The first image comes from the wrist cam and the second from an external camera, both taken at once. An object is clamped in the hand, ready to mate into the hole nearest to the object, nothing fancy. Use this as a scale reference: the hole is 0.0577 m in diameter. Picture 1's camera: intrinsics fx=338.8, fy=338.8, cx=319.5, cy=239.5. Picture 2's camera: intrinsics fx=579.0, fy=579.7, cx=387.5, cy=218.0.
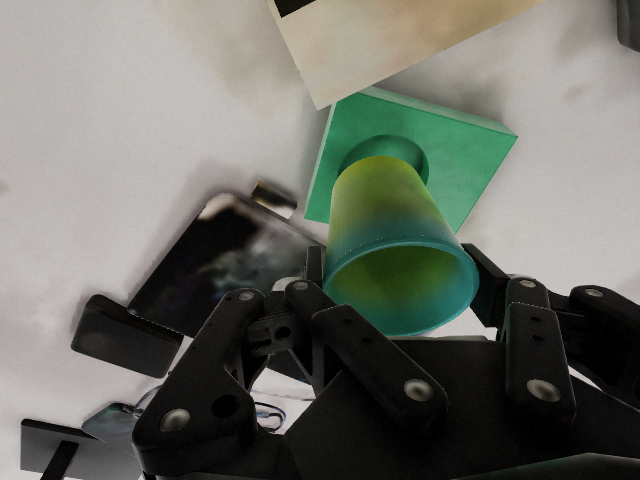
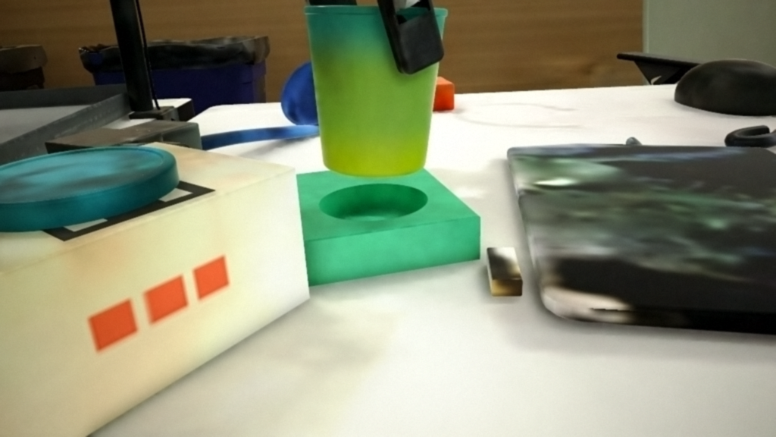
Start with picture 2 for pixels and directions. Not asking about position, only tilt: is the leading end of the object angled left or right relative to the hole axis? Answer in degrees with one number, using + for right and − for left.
-4
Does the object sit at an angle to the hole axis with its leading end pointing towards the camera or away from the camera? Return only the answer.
towards
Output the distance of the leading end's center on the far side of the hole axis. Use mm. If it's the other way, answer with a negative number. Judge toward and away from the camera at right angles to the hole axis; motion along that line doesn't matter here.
-7.0
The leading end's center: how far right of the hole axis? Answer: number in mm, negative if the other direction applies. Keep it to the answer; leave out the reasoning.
+1.6
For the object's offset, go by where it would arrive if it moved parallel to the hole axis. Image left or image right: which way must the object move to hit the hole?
Image left
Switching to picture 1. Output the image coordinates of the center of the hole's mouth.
(382, 178)
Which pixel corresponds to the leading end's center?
(375, 193)
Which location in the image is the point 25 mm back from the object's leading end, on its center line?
(381, 220)
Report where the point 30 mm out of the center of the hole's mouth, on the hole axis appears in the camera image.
(389, 204)
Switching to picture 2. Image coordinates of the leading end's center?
(374, 166)
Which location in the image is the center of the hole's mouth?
(373, 200)
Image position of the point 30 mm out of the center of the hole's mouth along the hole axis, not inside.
(369, 145)
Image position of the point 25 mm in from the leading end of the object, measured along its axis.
(374, 116)
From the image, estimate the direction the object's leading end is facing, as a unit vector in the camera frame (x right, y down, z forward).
[-0.02, 0.95, 0.32]
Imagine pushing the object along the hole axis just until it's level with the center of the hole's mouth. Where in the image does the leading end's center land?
(376, 204)
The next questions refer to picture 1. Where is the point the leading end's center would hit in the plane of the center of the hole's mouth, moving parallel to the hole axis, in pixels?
(371, 176)
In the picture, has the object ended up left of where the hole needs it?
Yes
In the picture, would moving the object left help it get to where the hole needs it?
No
